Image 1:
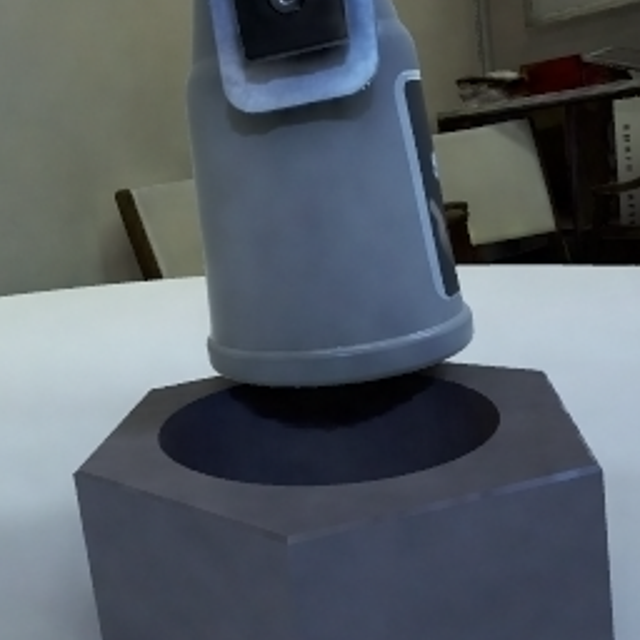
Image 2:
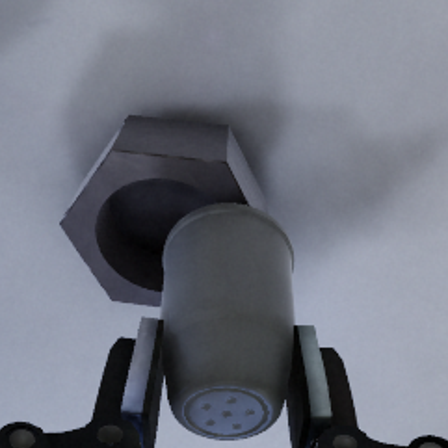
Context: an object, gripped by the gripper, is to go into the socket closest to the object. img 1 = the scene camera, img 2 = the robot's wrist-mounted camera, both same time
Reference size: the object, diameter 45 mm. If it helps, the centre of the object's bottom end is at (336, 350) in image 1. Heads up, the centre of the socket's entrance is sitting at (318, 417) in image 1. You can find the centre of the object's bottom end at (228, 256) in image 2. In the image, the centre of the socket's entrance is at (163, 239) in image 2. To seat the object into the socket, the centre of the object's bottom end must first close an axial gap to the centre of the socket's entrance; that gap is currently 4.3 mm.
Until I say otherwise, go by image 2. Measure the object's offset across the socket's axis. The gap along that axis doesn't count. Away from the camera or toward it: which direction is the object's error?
Away from the camera.
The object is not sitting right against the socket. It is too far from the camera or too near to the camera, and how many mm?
Too far from the camera, by 0.8 mm.
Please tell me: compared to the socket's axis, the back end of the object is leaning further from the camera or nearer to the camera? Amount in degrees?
nearer, 2°
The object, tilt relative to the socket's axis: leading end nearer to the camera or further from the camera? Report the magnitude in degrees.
further, 2°
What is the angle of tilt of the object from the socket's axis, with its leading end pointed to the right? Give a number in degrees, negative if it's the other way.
0
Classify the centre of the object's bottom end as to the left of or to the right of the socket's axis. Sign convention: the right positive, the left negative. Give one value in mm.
23.3
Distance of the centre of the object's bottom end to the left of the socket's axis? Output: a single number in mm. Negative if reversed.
-23.3
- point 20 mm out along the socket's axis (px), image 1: (302, 291)
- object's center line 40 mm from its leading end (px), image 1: (302, 127)
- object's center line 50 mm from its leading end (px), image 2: (227, 355)
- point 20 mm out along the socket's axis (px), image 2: (156, 273)
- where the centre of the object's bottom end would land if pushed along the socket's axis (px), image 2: (228, 249)
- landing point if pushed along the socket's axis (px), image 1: (338, 373)
